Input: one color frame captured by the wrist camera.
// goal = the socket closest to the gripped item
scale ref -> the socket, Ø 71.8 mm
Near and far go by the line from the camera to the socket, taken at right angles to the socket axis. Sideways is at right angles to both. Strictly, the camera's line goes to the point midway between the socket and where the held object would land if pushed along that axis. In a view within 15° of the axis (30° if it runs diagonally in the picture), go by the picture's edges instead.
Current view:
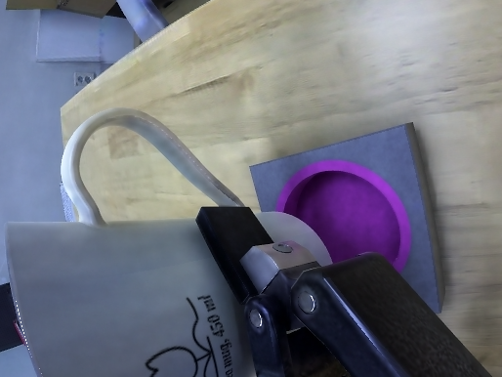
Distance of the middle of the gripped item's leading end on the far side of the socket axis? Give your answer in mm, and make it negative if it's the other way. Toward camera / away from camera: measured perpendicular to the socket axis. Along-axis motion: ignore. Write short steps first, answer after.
Leading end at (282, 271), socket at (336, 234)
Gap along the axis ≈ 22.3 mm
Pushed straight in, it lands at (303, 255)
Its miss has a component of 39.6 px farther from the camera
Scale that way ≈ 1.39 px/mm
Offset = 39.6 / 1.39 = 28.5 mm
Final answer: 28.5
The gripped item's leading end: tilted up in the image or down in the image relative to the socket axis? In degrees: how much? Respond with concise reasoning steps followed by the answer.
Leading end at (282, 271)
50 mm back along its center line: (211, 301)
If it were straight, that would be at (218, 317)
The difference has a component of 17.3 px up in the image
At about 2.29 px/mm, that's 17.3 / 2.29 = 7.6 mm
Its tail end leans asin(7.6 / 50) = 9° that way, so its leading end points down in the image
Final answer: 9° down
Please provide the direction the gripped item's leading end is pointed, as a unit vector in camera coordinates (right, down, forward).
[0.59, 0.04, 0.80]
